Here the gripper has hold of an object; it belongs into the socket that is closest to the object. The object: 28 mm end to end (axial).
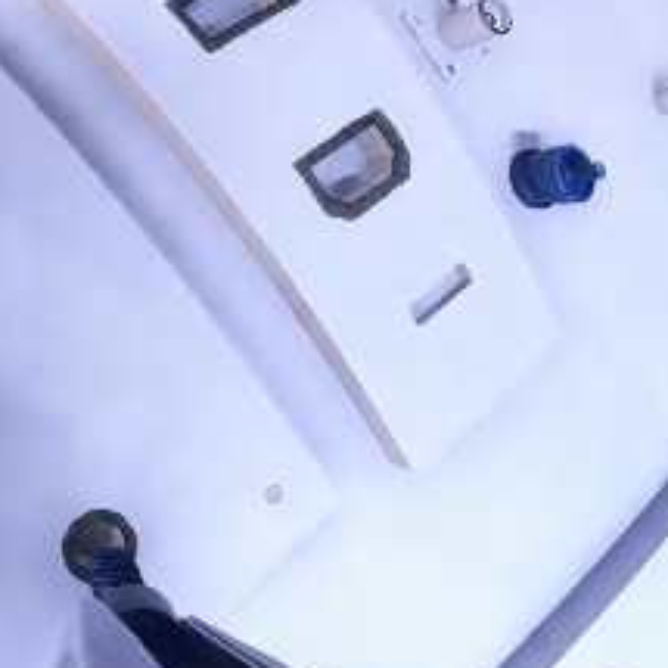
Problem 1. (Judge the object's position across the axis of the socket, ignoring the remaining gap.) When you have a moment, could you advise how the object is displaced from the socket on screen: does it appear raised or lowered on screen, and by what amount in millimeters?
Lowered, 1.9 mm
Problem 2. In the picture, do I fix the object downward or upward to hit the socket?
Fix it upward in the picture.
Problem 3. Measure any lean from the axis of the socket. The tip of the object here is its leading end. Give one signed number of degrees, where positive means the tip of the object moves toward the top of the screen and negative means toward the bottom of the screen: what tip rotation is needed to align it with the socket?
-4
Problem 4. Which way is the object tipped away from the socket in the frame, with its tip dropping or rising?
rising
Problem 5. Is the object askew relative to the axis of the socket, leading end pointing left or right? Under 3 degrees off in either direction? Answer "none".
Right
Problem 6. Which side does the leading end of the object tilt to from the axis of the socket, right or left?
Right
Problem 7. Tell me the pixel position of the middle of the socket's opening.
(100, 548)
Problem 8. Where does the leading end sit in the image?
(112, 569)
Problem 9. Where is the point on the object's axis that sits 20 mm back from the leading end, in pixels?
(130, 624)
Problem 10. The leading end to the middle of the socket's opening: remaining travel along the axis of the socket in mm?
6.2 mm
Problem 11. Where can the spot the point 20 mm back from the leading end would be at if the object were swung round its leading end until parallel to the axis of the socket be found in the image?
(144, 613)
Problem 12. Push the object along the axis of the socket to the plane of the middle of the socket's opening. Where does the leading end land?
(104, 558)
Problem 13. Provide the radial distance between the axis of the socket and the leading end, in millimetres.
2.0 mm
